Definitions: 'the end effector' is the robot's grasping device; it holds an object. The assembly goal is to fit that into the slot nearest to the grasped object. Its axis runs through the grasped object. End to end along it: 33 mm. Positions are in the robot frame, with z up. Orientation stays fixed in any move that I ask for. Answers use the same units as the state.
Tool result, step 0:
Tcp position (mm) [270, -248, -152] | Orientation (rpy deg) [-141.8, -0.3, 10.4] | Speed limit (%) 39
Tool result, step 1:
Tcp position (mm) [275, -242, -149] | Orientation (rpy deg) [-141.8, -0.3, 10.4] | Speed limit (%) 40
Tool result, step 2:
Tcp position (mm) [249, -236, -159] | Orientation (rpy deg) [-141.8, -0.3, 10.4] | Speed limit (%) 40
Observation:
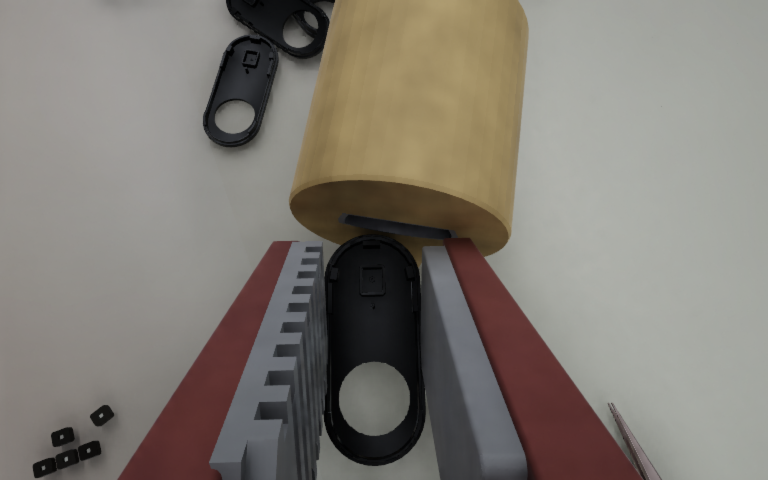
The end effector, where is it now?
[249, -236, -159]
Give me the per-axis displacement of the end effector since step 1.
[-26, 6, -10]
